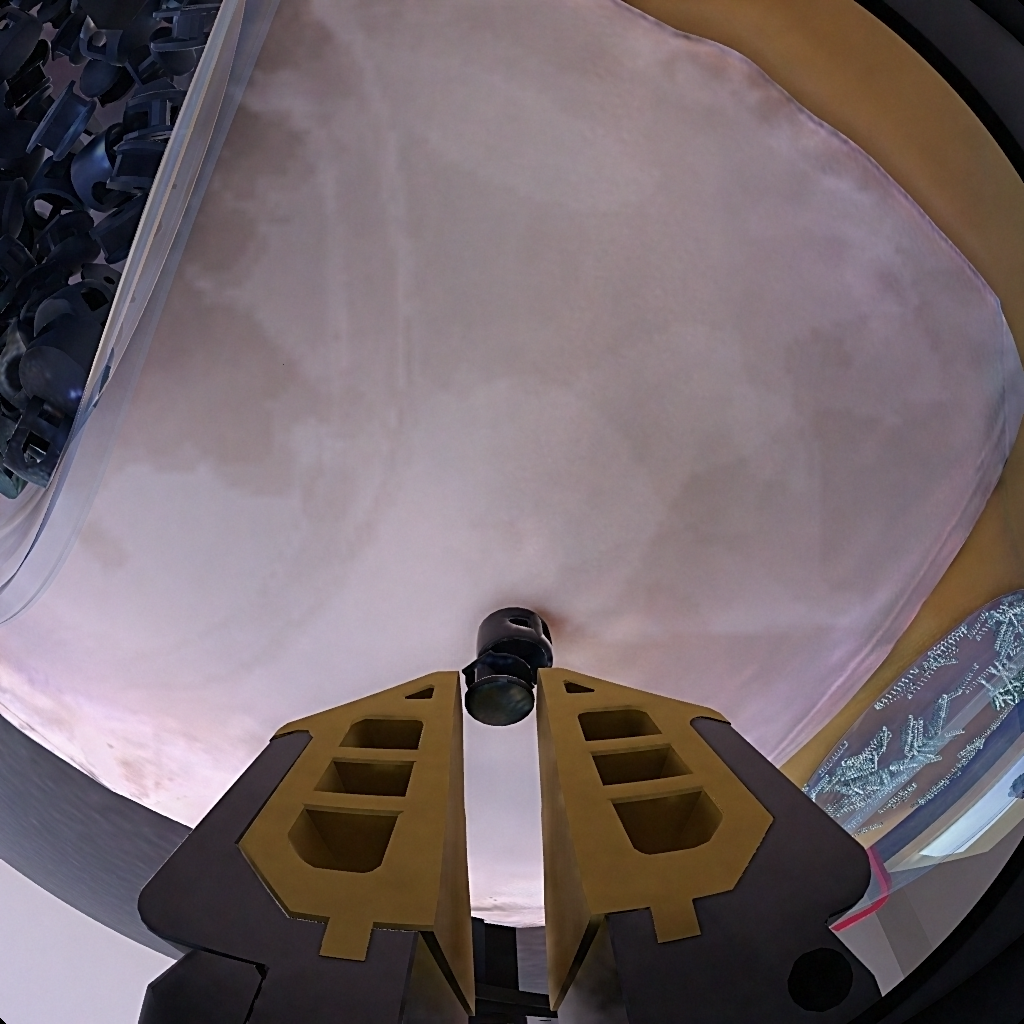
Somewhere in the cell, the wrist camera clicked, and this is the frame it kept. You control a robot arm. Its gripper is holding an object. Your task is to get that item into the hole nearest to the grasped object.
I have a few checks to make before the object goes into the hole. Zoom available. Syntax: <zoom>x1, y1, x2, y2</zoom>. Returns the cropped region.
<zoom>450, 620, 600, 770</zoom>
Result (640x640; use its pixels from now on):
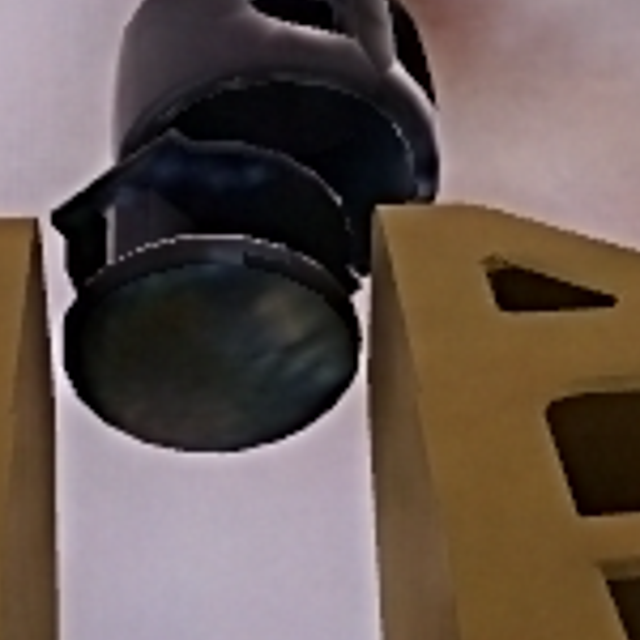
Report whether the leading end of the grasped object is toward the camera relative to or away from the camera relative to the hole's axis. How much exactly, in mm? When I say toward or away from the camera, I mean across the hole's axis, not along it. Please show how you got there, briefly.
Leading end at (207, 243), hole at (278, 189)
Gap along the axis ≈ 6.3 mm
Pushed straight in, it lands at (205, 155)
Its miss has a component of 37.0 px toward the camera
Scale that way ≈ 15.28 px/mm
Offset = 37.0 / 15.28 = 2.4 mm
Final answer: toward, 2.4 mm
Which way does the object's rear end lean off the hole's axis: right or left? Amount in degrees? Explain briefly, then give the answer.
Leading end at (207, 243)
10 mm back along its center line: (213, 403)
If it were straight, that would be at (211, 399)
The difference has a component of 1.7 px right
At about 23.6 px/mm, that's 1.7 / 23.6 = 0.1 mm
Its rear end leans asin(0.1 / 10) = 1° that way, so its leading end points left
Final answer: right, 1°
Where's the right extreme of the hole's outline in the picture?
(414, 182)
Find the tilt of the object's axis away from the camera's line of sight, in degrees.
44°
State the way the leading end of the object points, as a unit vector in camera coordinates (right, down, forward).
[-0.05, -0.42, 0.90]
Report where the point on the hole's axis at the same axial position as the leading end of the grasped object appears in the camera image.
(284, 277)
